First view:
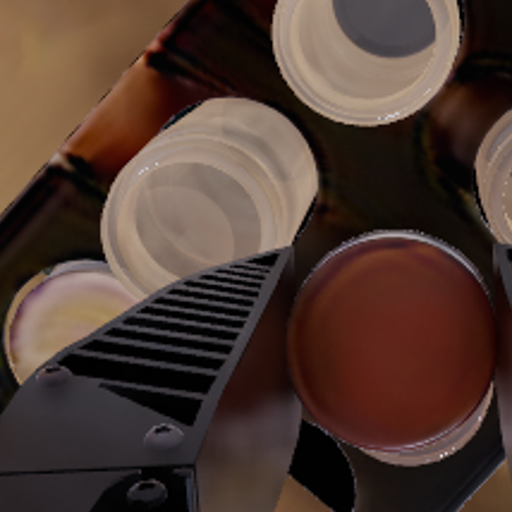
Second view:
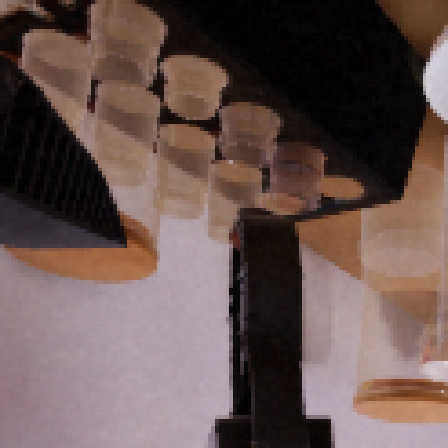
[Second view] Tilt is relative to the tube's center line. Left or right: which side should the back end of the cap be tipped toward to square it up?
Right
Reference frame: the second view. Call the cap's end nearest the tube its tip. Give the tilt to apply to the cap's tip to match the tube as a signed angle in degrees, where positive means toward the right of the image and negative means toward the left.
-11°
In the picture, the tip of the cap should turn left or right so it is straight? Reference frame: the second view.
left
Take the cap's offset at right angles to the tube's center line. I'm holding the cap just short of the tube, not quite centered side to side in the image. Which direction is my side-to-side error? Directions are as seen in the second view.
Leftward.
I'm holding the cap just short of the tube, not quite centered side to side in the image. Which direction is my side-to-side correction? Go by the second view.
Rightward.
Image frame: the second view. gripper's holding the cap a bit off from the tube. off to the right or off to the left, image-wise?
to the left
